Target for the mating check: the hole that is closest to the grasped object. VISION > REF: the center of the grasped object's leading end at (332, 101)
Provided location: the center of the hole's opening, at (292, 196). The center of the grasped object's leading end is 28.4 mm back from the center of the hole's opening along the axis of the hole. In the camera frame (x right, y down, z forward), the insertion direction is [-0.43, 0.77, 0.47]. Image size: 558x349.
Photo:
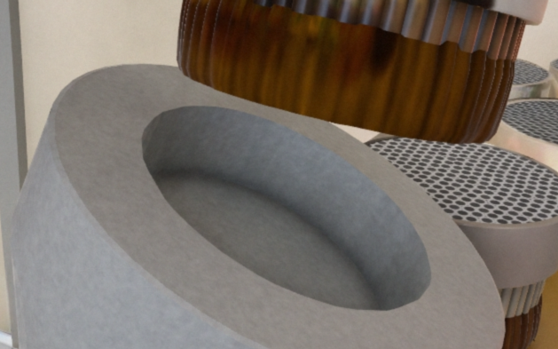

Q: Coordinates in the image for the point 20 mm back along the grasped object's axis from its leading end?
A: (353, 15)
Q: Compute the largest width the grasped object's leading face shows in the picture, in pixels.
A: 323 px
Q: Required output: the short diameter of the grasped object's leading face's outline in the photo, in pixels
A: 36 px
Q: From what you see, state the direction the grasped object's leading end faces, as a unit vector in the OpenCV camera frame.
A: [-0.21, 0.94, 0.27]
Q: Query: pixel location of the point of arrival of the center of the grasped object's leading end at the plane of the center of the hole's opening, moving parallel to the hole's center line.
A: (278, 194)
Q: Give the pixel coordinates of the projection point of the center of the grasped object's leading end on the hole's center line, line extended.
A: (346, 104)
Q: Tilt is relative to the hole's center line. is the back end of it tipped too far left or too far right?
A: left
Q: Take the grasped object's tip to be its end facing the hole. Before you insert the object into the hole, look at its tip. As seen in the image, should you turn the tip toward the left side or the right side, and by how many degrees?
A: The left side, 16 degrees
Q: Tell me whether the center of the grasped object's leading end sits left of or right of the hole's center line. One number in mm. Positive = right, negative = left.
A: -3
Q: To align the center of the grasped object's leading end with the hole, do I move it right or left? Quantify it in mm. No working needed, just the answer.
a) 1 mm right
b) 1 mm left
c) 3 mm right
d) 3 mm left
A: c
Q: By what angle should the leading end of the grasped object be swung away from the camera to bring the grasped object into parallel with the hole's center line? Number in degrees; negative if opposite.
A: 12
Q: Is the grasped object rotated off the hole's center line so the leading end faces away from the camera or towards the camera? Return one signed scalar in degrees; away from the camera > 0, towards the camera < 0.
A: -12
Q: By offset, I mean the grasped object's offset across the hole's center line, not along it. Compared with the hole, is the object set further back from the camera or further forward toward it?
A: Further forward
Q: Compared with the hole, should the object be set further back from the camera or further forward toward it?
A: Further back
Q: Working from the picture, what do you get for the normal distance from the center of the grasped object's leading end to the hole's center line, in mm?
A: 4 mm
